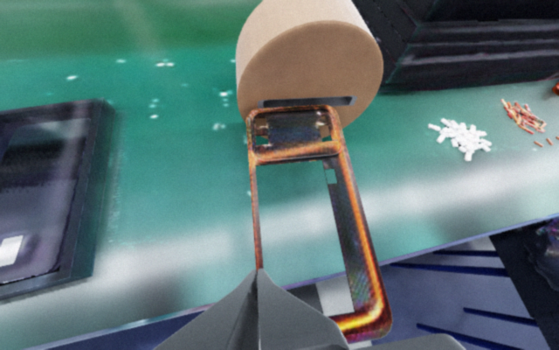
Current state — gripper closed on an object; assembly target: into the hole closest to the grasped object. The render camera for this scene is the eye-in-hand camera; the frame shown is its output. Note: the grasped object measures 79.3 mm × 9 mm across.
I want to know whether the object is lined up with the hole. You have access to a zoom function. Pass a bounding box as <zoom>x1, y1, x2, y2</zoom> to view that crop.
<zoom>150, 50, 450, 350</zoom>
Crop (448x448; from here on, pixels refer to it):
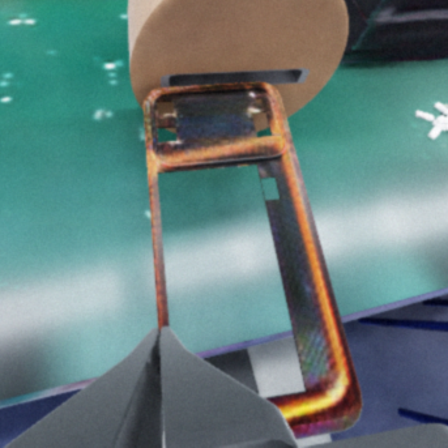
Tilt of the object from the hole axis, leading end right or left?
Right
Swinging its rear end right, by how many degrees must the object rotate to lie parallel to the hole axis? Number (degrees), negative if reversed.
2
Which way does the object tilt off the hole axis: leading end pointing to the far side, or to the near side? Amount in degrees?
Near side, 5°
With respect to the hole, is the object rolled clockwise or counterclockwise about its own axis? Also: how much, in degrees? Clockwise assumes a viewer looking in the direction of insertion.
Counterclockwise, 1°
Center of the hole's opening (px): (236,79)
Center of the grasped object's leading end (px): (210,88)
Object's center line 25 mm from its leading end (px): (216,124)
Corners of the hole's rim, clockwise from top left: (168,75), (303,69), (297,82), (169,89)
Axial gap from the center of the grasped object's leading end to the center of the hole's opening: 4.4 mm
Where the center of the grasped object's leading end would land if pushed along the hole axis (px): (209,82)
